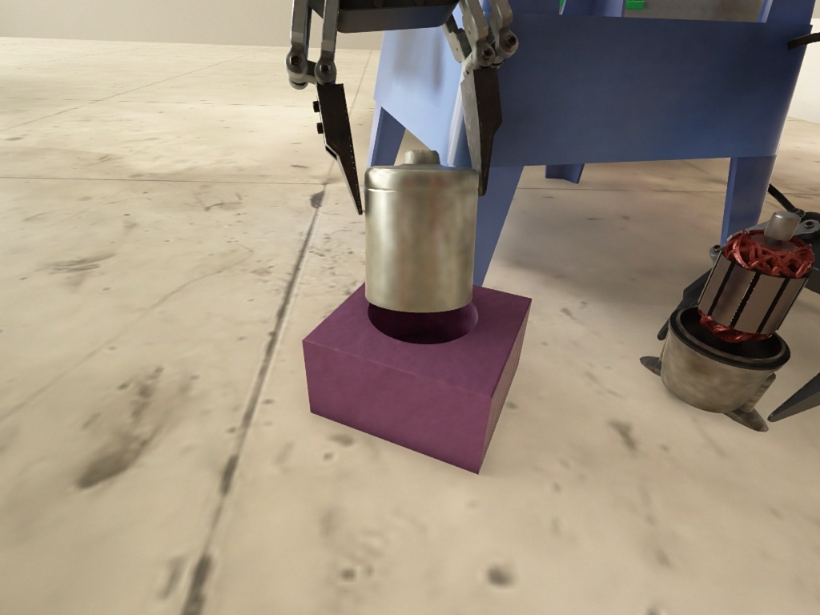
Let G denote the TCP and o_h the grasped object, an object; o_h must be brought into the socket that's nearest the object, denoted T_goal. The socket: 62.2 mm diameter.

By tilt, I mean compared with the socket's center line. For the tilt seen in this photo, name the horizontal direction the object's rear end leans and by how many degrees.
Left, 2°
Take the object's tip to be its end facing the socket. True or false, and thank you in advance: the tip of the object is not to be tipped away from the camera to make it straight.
False
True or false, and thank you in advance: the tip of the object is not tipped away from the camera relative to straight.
True
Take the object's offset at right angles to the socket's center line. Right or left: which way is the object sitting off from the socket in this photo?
left
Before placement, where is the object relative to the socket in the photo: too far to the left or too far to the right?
It's too far to the left.
